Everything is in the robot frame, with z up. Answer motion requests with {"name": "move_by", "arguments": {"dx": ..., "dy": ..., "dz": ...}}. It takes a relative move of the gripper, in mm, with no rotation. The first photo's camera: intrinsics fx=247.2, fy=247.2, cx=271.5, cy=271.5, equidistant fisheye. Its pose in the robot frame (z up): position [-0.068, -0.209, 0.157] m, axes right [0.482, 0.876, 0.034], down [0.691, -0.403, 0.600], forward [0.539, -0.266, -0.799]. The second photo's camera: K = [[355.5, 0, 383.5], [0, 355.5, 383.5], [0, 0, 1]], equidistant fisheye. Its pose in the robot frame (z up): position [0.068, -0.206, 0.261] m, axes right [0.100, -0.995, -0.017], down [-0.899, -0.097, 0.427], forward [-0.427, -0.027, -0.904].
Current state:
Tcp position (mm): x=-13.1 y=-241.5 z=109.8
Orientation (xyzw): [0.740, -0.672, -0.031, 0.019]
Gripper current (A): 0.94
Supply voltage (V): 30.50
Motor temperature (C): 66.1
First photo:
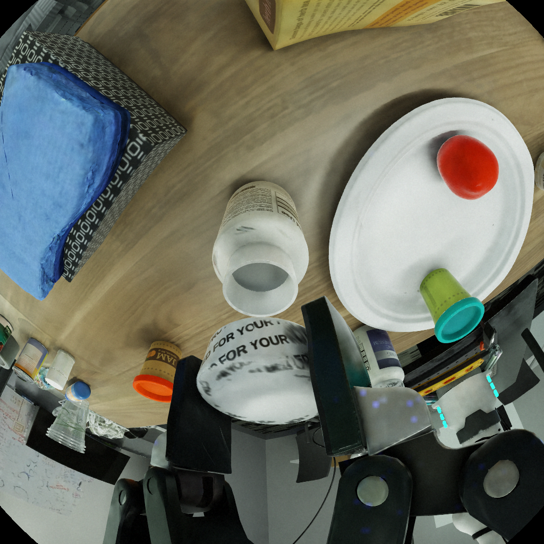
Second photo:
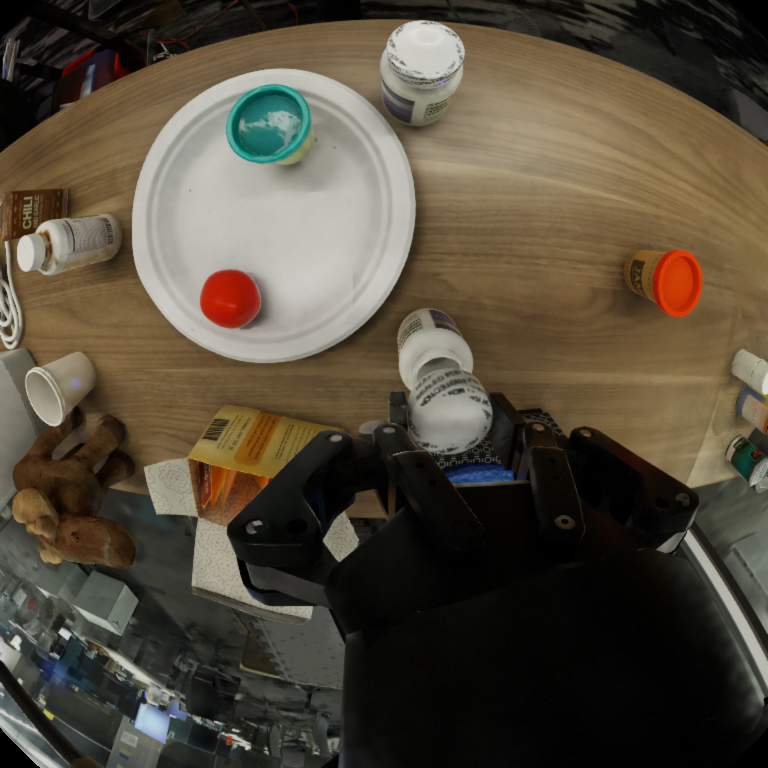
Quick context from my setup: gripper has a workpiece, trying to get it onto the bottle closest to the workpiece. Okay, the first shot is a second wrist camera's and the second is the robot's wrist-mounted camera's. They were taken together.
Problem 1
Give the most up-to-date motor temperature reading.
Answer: 66.1 C
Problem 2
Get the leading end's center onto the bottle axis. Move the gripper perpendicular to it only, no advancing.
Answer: {"name": "move_by", "arguments": {"dx": -2.9, "dy": -1.3, "dz": 0.0}}
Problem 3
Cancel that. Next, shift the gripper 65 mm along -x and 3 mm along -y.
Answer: {"name": "move_by", "arguments": {"dx": -65.0, "dy": -3.0, "dz": 0.0}}
